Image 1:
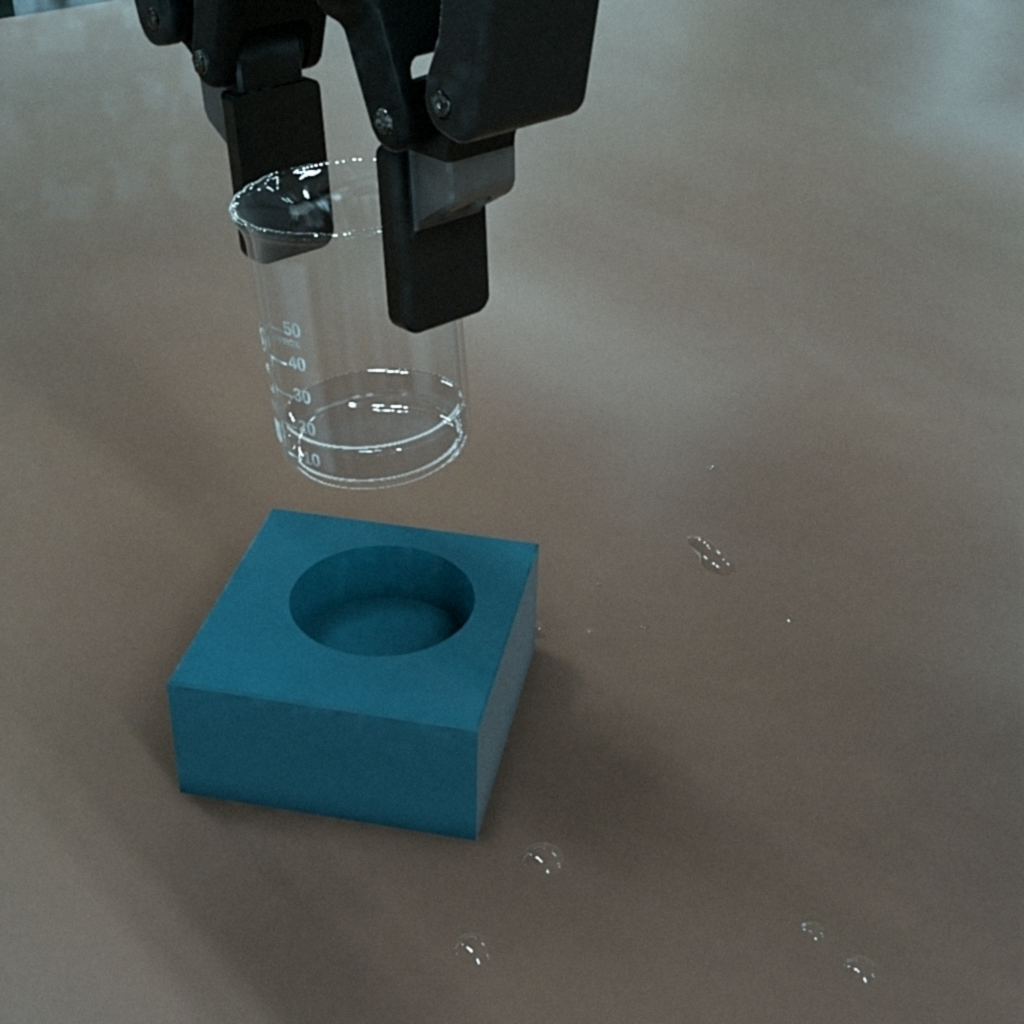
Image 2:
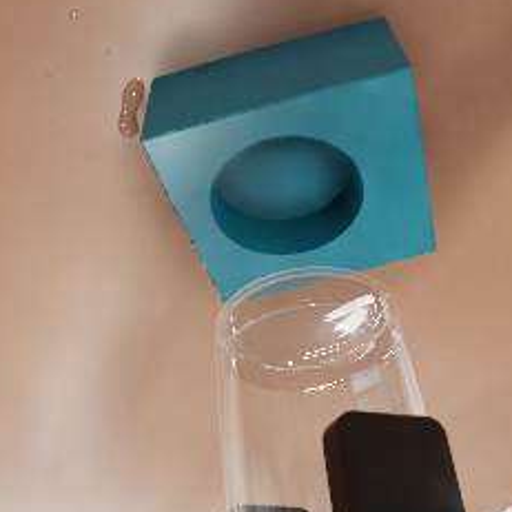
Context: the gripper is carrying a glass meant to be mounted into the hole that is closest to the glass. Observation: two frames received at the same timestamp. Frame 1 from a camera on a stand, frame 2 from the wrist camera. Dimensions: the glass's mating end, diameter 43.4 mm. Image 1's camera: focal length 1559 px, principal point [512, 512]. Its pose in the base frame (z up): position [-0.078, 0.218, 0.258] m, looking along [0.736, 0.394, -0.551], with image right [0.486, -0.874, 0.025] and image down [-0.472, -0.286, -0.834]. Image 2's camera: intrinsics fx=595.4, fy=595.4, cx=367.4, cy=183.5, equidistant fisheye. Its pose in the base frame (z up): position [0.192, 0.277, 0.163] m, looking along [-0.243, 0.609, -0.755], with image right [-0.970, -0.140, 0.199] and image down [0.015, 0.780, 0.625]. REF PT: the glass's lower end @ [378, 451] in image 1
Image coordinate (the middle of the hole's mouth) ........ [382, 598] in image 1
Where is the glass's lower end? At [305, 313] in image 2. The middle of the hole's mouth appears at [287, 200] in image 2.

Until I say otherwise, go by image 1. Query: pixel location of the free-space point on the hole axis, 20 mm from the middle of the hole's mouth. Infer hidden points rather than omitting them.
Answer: [380, 529]
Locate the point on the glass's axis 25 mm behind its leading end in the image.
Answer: [365, 350]
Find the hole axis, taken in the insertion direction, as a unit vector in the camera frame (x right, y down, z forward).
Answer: [-0.02, 0.83, 0.55]
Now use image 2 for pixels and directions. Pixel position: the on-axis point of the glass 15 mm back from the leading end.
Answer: [313, 368]
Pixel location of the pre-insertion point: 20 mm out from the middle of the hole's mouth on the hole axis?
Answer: [295, 249]
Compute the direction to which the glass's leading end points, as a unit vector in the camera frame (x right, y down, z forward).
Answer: [-0.18, -0.71, 0.68]
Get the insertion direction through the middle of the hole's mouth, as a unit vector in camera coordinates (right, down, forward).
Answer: [-0.20, -0.63, 0.75]
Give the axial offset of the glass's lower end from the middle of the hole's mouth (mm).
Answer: 41 mm
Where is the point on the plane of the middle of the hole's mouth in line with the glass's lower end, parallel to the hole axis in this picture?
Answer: [287, 200]
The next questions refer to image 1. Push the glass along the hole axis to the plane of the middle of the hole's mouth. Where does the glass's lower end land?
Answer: [382, 598]
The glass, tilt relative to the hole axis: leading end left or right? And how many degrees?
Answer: right, 5 degrees
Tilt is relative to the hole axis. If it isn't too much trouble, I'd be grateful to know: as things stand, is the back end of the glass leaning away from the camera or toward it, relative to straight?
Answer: Away
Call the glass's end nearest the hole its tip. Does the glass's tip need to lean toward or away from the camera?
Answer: It needs to lean away from the camera.
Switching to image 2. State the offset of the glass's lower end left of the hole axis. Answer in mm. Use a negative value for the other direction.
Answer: 0
